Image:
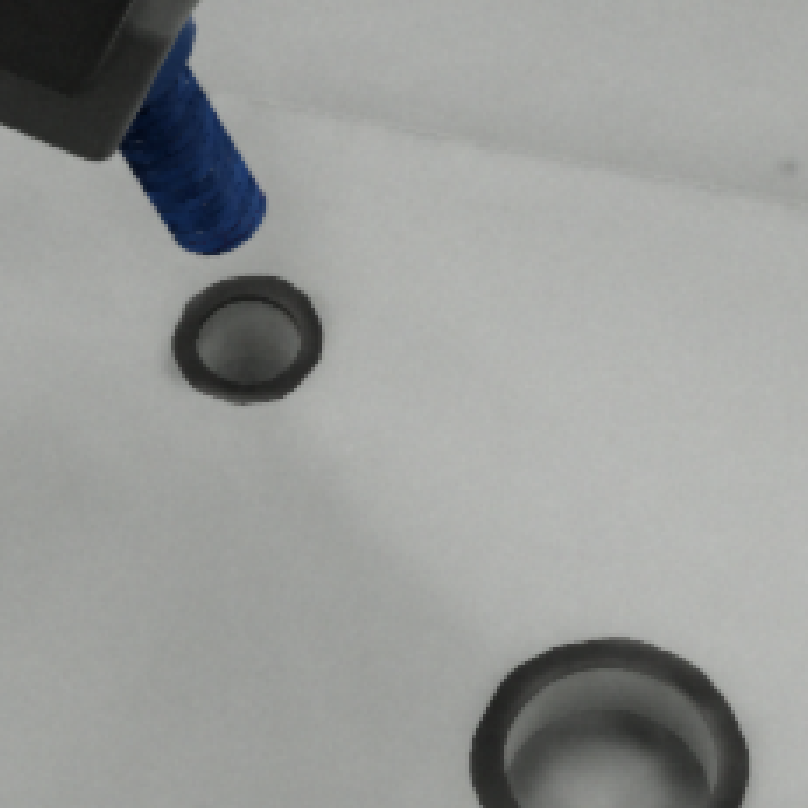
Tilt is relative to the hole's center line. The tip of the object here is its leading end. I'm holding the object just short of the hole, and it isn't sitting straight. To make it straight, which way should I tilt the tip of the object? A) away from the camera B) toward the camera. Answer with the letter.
A
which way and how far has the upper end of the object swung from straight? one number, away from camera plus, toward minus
+8°
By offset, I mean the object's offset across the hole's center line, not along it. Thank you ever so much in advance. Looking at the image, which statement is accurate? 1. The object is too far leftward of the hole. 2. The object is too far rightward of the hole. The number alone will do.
1
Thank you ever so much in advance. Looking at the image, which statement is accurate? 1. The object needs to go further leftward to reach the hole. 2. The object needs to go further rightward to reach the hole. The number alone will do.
2
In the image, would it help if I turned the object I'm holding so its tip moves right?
No
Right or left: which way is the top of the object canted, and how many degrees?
Left, 22 degrees
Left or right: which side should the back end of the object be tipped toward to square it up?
Right
